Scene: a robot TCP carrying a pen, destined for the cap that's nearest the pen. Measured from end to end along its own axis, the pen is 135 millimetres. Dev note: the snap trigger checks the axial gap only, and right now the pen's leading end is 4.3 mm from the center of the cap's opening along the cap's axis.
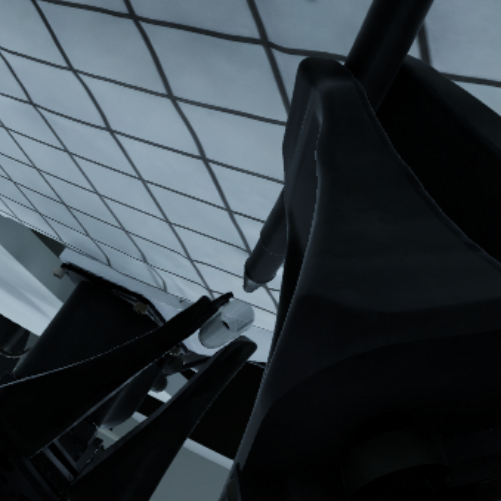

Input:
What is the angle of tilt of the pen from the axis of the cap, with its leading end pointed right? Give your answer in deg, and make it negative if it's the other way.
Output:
0
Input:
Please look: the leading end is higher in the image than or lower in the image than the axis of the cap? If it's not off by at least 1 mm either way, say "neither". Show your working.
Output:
Leading end at (249, 287), cap at (237, 316)
Gap along the axis ≈ 4.3 mm
Pushed straight in, it lands at (245, 290)
Its miss has a component of 25.0 px up in the image
Scale that way ≈ 3.42 px/mm
Offset = 25.0 / 3.42 = 7.3 mm
Final answer: higher
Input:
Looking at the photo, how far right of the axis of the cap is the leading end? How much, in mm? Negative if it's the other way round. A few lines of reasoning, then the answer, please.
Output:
Leading end at (249, 287), cap at (237, 316)
Gap along the axis ≈ 4.3 mm
Pushed straight in, it lands at (245, 290)
Its miss has a component of 10.0 px right
Scale that way ≈ 3.52 px/mm
Offset = 10.0 / 3.52 = 2.8 mm
Final answer: 2.8
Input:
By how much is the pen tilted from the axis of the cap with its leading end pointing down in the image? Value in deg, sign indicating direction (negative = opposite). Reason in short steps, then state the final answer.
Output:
Leading end at (249, 287)
50 mm back along its center line: (292, 214)
If it were straight, that would be at (297, 241)
The difference has a component of 28.2 px up in the image
At about 4.38 px/mm, that's 28.2 / 4.38 = 6.4 mm
Its tail end leans asin(6.4 / 50) = 7° that way, so its leading end points down in the image
Final answer: 7
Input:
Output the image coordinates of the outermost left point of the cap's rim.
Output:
(221, 317)
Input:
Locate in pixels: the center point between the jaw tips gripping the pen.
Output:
(352, 100)
